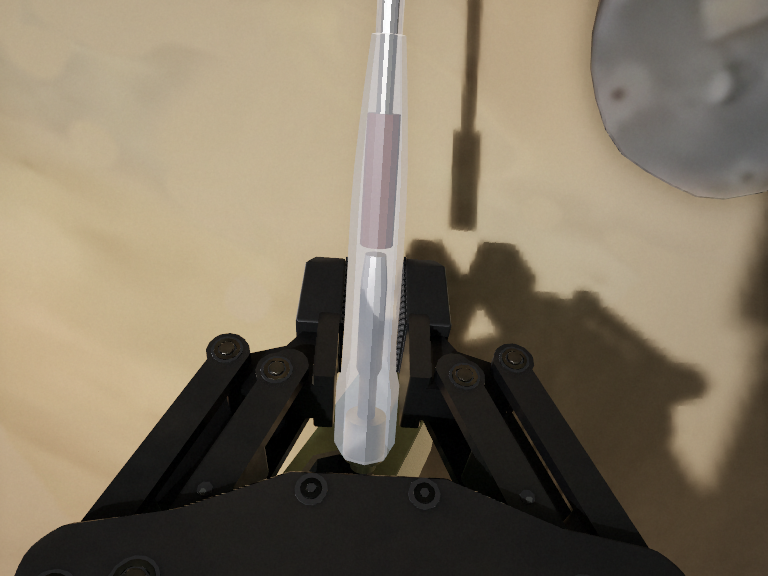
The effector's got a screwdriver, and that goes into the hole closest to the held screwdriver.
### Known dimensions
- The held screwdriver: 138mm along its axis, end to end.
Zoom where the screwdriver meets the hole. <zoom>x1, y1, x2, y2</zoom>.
<zoom>140, 250, 450, 560</zoom>
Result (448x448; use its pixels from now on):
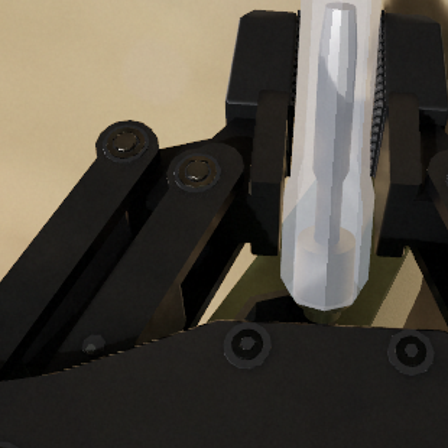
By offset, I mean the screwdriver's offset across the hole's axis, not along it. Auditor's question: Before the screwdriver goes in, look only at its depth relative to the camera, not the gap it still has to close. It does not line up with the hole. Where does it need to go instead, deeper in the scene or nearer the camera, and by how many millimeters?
Deeper in the scene, 2.2 mm
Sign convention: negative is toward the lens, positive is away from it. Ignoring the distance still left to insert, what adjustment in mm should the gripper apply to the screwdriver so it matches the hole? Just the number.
2.2
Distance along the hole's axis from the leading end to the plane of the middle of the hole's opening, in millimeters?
5.5 mm
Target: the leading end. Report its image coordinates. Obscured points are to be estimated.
[322, 314]
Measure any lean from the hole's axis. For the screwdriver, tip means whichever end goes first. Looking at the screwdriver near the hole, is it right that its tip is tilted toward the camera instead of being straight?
Yes
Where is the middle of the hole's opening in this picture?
[286, 326]
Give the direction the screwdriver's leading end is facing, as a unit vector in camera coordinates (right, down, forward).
[-0.06, 0.94, 0.32]
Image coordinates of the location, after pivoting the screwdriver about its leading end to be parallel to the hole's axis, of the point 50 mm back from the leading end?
[359, 38]
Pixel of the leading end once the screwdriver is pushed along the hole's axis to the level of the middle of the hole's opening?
[318, 340]
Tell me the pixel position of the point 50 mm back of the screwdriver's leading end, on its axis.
[340, 19]
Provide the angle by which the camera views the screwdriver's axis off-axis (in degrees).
55 deg
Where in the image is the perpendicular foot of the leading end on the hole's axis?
[289, 301]
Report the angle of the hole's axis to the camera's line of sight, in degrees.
46 deg
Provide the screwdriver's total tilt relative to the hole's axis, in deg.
8 deg
